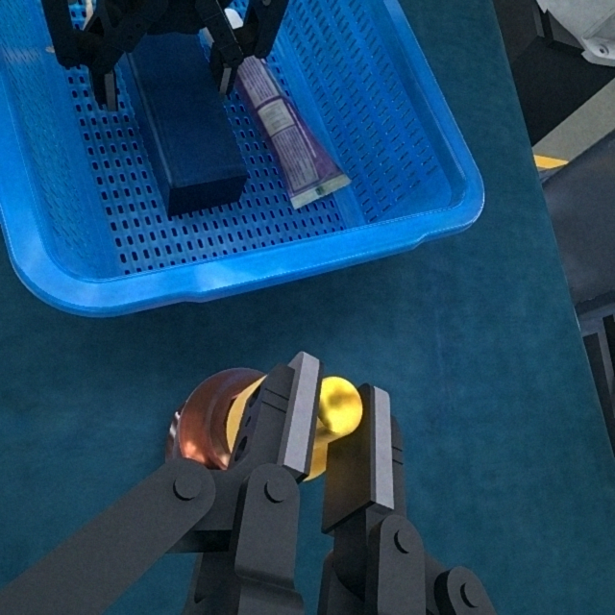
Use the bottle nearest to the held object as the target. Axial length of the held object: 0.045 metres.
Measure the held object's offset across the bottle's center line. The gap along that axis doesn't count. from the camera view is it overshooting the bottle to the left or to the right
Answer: to the right
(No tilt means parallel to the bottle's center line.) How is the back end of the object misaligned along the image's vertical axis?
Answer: Tilted up
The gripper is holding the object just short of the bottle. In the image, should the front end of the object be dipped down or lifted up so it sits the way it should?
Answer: up
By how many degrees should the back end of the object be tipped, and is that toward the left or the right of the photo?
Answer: 9°, toward the left.
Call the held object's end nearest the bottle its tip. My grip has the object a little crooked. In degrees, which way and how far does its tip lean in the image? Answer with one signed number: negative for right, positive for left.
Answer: 9°
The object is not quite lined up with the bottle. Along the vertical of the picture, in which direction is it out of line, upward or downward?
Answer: Downward
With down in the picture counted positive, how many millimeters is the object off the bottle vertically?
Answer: 5.5 mm
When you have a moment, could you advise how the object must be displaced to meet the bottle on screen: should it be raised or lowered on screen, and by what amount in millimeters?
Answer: Raised, 5.5 mm
